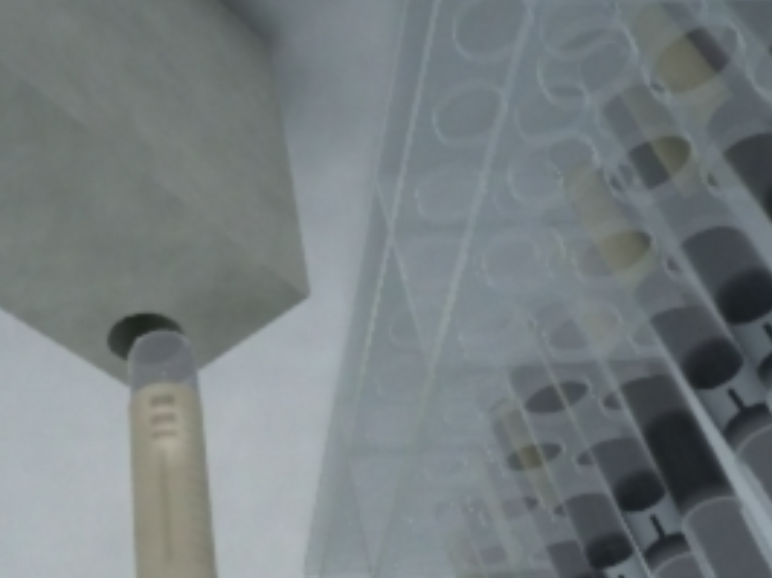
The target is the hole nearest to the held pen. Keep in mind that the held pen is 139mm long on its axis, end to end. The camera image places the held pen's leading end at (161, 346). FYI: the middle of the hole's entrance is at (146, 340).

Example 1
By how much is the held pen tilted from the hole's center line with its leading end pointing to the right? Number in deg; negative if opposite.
-1

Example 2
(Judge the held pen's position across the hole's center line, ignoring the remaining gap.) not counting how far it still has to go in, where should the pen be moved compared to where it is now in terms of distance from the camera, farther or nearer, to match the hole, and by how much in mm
farther, 8 mm

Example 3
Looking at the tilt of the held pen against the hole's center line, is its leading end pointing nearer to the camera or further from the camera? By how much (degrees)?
0 degrees
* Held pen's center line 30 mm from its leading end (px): (172, 520)
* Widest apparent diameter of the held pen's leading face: 63 px
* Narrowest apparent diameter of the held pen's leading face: 42 px
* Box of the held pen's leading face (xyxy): [130, 325, 192, 367]
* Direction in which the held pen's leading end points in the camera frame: [-0.07, -0.79, 0.60]
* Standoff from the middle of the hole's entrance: 9 mm
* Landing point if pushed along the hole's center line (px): (159, 301)
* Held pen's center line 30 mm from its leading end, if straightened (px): (170, 520)
